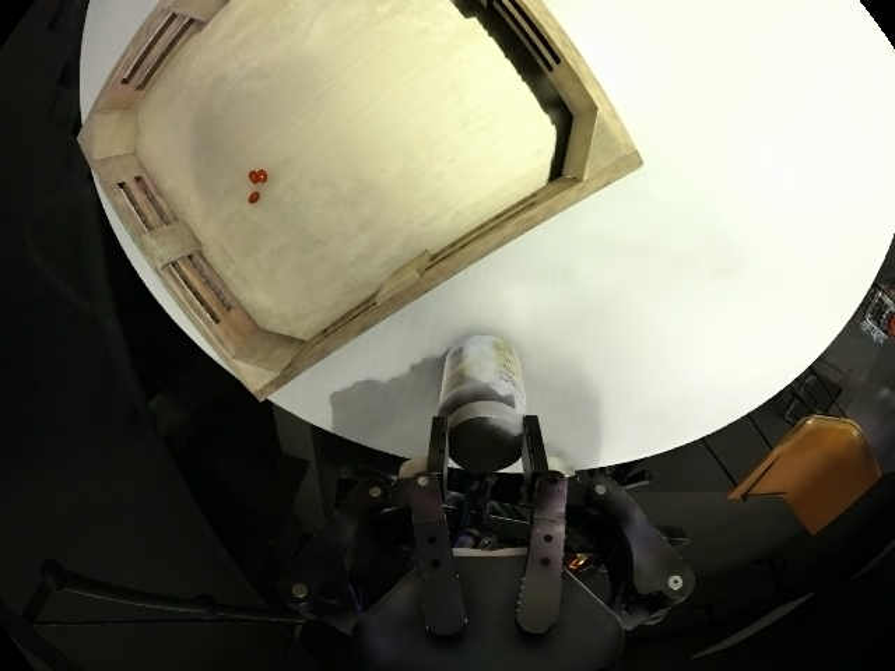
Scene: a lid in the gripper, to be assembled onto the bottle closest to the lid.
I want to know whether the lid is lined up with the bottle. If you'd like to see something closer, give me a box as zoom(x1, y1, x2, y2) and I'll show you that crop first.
zoom(430, 310, 620, 500)
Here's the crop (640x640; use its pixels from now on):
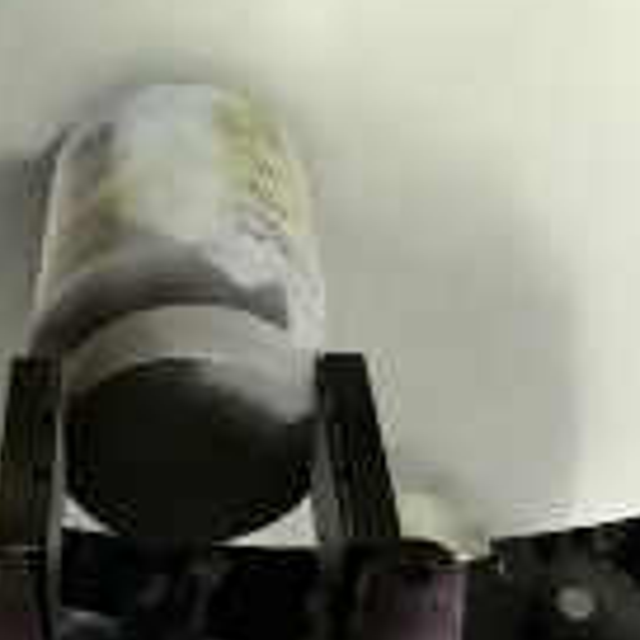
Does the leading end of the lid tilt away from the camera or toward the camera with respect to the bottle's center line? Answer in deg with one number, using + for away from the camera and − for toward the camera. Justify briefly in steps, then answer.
If it were straight, the lid would be seen about 43° from end-on
It's seen about 43° from end-on
Its back end leans 43 - 43 = 0°
So: 0
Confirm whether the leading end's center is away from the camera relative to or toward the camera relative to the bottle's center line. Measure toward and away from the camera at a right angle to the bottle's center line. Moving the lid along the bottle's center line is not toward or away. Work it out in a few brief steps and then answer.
Leading end at (189, 406), bottle at (180, 482)
Gap along the axis ≈ 5.3 mm
Pushed straight on, it lands at (188, 383)
Its miss has a component of 98.6 px toward the camera
Scale that way ≈ 4.46 px/mm
Offset = 98.6 / 4.46 = 22.1 mm
So: toward
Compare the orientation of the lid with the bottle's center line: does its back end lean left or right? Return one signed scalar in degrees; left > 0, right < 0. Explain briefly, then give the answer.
Leading end at (189, 406)
10 mm back along its center line: (190, 453)
If it were straight, that would be at (189, 453)
The difference has a component of 0.6 px right
At about 6.94 px/mm, that's 0.6 / 6.94 = 0.1 mm
Its back end leans asin(0.1 / 10) = 1° that way, so its leading end points left
So: -1
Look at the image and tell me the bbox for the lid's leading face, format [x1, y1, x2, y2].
[57, 303, 321, 495]
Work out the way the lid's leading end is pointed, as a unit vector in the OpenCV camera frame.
[0.06, -0.47, 0.88]
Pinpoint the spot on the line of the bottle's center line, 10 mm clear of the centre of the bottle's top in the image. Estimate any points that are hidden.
(179, 527)
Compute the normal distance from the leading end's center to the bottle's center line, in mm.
22.2 mm
